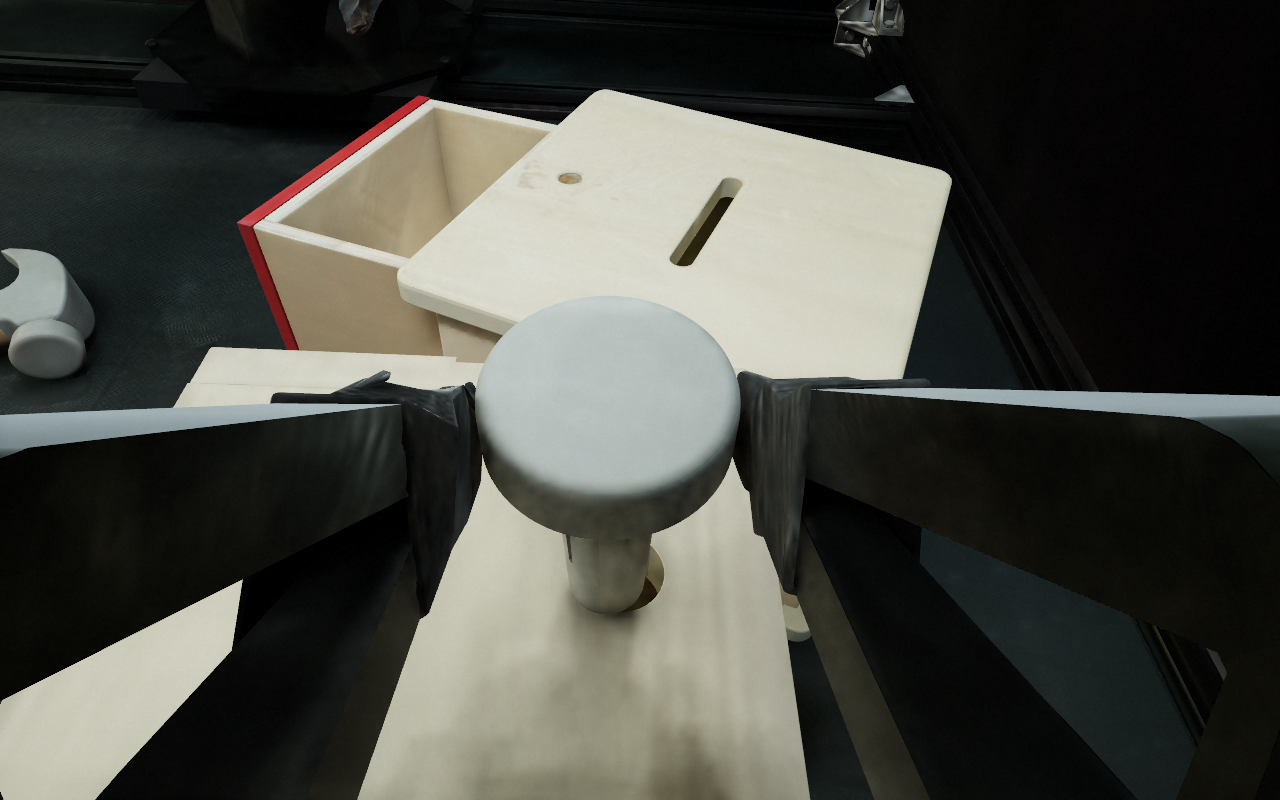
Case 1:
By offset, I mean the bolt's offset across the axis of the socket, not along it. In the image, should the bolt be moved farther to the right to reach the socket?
Yes
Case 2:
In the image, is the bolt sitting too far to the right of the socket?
No
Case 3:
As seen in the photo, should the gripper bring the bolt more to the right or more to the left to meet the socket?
It should bring it more to the right.
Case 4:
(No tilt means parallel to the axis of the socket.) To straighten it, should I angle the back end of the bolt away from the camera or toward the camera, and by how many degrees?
Away from the camera, 5 degrees
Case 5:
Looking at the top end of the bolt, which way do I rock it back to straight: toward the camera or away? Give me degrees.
Away from the camera, 5°
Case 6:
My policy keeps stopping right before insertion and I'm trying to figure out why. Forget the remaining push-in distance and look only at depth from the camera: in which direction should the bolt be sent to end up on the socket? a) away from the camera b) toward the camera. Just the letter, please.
a
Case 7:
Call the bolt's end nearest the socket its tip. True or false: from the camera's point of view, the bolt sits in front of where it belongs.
True
